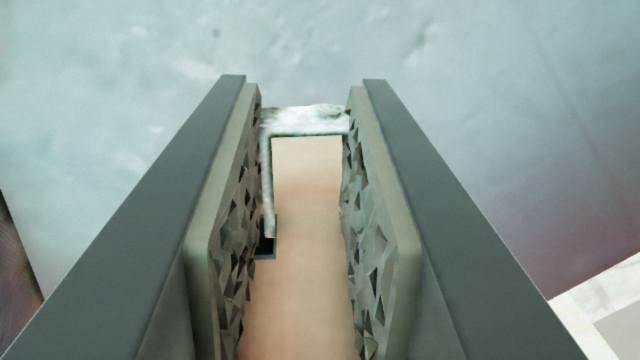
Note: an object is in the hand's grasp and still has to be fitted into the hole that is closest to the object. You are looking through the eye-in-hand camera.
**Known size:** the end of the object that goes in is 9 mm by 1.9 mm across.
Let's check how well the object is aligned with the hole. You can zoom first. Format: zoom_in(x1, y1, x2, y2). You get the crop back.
zoom_in(170, 70, 390, 290)
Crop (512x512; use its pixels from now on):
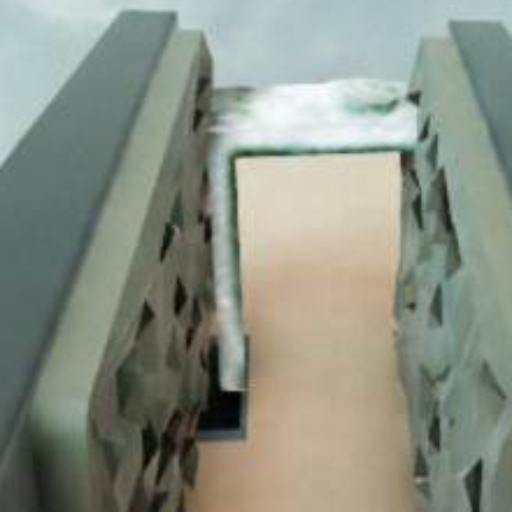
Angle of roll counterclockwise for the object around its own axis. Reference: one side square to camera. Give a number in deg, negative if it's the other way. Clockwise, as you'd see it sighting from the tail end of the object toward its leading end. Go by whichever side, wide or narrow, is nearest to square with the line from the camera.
0
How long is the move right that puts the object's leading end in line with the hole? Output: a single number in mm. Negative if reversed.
-1.6
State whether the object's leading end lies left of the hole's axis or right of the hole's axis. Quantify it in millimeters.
Right, 1.6 mm
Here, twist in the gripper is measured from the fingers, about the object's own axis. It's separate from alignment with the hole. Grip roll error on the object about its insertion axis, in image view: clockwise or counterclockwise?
counterclockwise
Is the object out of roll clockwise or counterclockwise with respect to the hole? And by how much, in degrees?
Counterclockwise, 3°
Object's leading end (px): (232, 368)
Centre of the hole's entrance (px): (213, 384)
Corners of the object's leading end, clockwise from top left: (220, 338), (242, 337), (246, 401), (221, 403)
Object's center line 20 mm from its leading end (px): (220, 136)
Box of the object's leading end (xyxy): [220, 337, 246, 403]
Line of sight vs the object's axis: 55°
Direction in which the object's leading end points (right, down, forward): [-0.01, 0.88, 0.48]
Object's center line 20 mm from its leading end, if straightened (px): (221, 137)
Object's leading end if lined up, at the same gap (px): (212, 370)
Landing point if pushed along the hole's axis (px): (233, 382)
